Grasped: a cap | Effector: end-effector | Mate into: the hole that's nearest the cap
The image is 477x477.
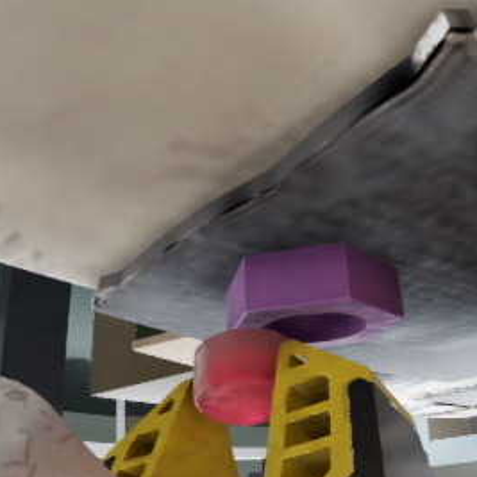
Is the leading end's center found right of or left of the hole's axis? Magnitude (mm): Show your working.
Leading end at [246, 355], hole at [313, 329]
Gap along the axis ≈ 7.8 mm
Pushed straight in, it lands at [245, 331]
Its miss has a component of 68.0 px left
Scale that way ≈ 3.19 px/mm
Offset = 68.0 / 3.19 = 21.3 mm
Final answer: left, 21.3 mm

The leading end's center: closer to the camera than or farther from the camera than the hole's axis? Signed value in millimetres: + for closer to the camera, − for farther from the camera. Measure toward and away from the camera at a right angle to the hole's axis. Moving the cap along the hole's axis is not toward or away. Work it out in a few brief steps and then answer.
Leading end at [246, 355], hole at [313, 329]
Gap along the axis ≈ 7.8 mm
Pushed straight in, it lands at [245, 331]
Its miss has a component of 2.0 px closer to the camera
Scale that way ≈ 0.87 px/mm
Offset = 2.0 / 0.87 = 2.3 mm
Final answer: 2.3

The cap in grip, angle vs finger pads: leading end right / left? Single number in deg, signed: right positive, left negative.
1

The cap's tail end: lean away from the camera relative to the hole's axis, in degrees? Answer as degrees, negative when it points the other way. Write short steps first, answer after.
If it were straight, the cap would be seen about 77° from end-on
It's seen about 58° from end-on
Its tail end leans 77 - 58 = 19° closer to the camera, so its leading end points farther from the camera
Final answer: -19
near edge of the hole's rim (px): [316, 313]
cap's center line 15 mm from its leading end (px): [248, 399]
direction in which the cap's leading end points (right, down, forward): [-0.08, -0.76, 0.64]
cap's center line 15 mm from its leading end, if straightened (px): [248, 404]
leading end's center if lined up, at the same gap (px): [315, 353]
